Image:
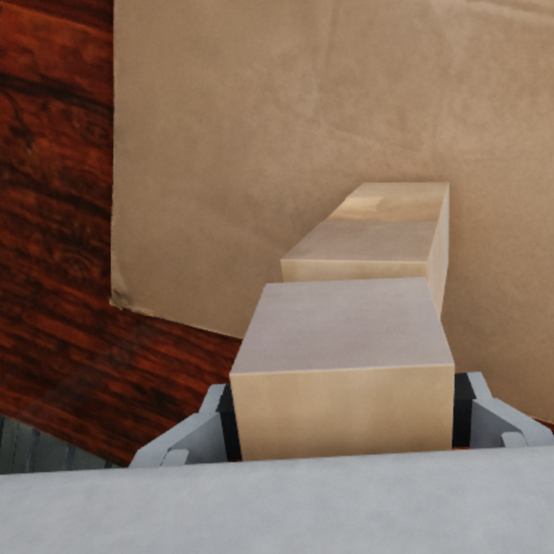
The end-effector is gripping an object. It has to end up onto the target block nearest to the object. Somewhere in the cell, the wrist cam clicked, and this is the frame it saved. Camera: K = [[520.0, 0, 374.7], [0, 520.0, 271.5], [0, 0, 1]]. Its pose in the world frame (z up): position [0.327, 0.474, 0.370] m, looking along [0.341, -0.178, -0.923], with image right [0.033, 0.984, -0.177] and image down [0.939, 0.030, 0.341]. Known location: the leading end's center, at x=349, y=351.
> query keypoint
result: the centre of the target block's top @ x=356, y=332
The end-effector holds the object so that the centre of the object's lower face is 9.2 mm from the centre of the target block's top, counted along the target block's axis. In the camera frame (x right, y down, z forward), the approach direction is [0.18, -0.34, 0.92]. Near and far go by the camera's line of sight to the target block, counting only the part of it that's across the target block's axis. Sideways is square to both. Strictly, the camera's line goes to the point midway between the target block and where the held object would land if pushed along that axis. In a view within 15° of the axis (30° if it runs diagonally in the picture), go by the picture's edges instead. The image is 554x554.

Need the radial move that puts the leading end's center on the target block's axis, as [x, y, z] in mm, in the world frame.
[-3.6, 0.8, 0.0]
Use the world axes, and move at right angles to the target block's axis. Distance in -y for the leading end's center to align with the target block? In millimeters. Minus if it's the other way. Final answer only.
-0.8
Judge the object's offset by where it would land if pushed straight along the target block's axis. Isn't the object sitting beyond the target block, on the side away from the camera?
Yes
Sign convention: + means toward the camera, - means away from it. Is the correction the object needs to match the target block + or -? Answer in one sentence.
The correction is +.
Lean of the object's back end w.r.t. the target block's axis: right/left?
right
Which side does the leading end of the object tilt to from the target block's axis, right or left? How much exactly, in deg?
left, 12 degrees
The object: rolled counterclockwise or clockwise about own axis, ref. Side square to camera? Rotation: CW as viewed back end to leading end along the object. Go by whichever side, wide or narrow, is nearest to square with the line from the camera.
counterclockwise
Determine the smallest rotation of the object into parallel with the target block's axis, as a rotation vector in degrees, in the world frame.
[12, -2, 0]
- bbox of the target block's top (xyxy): [278, 258, 429, 403]
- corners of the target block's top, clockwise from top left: x=278, y=258, x=428, y=261, x=429, y=403, x=293, y=394
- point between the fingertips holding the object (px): x=348, y=393
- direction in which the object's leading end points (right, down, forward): [-0.03, -0.38, 0.93]
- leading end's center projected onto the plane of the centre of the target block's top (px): x=354, y=340
